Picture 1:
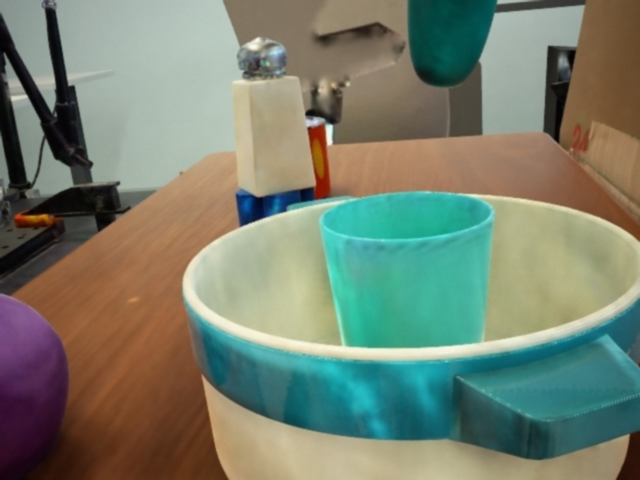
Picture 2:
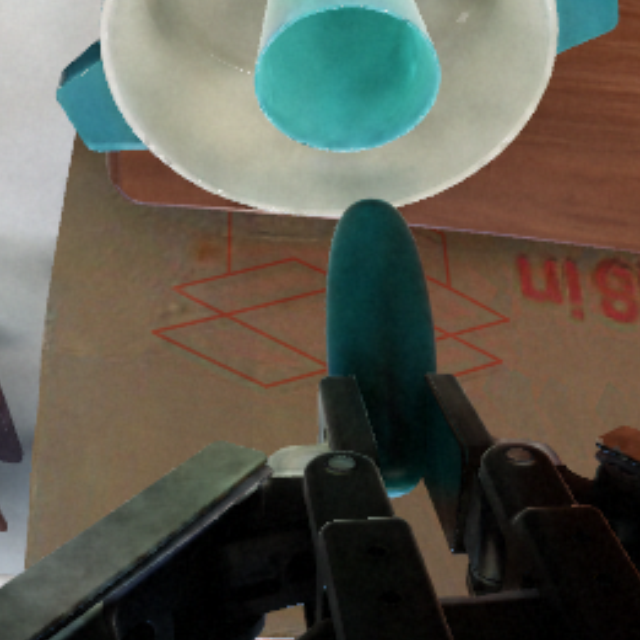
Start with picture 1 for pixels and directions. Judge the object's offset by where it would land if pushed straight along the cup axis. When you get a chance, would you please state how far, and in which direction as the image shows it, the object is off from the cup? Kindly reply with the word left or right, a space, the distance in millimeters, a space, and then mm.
right 11 mm

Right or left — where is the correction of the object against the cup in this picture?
Left

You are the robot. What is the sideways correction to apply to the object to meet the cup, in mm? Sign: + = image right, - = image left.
-11 mm

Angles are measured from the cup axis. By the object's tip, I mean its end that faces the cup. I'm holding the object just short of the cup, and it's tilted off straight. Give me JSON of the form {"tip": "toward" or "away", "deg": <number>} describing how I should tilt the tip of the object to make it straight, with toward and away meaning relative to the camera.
{"tip": "away", "deg": 1.6}

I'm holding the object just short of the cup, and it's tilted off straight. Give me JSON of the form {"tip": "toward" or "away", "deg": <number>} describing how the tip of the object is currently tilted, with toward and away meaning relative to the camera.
{"tip": "toward", "deg": 1.6}

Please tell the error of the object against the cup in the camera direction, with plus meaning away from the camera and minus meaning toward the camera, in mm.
+5 mm

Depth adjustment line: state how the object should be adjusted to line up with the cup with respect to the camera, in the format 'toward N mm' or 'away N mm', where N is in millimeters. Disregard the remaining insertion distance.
toward 5 mm

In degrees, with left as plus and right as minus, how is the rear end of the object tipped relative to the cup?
-9.7°

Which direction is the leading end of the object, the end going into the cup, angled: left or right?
left
